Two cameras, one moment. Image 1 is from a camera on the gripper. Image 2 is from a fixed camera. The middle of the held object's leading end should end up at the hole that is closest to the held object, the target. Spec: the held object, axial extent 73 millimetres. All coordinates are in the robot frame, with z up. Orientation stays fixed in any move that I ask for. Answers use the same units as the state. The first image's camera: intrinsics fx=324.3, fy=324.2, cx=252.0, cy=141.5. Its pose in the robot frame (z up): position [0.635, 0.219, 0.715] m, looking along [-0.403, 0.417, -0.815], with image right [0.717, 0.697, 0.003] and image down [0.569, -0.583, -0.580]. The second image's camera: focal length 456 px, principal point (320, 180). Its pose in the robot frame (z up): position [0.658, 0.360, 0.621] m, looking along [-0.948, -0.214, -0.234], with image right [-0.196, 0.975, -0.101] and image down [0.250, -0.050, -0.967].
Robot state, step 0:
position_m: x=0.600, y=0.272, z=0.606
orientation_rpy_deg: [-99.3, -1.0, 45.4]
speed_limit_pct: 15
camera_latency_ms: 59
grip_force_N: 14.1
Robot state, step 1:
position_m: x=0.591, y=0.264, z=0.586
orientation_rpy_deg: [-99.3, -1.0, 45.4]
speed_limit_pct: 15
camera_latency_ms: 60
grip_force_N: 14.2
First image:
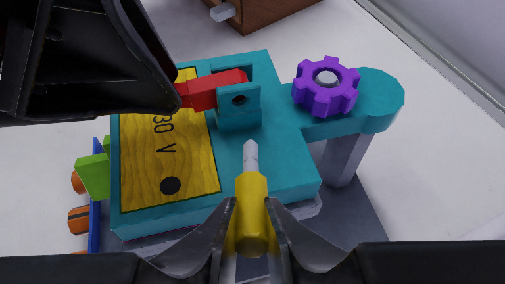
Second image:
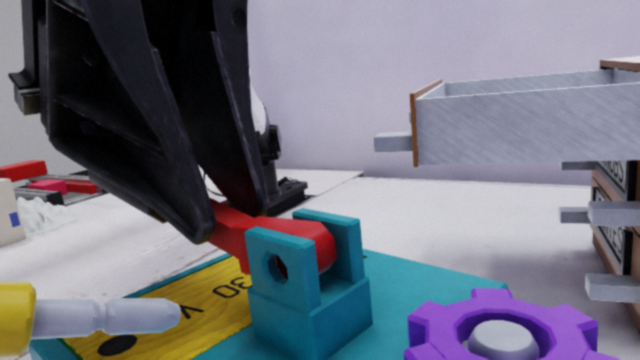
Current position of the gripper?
x=0.591, y=0.264, z=0.586
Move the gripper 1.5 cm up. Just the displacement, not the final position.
x=0.000, y=0.000, z=0.015
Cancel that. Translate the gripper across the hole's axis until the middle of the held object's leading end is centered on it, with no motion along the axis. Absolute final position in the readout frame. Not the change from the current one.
x=0.591, y=0.265, z=0.585
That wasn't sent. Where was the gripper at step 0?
x=0.600, y=0.272, z=0.606
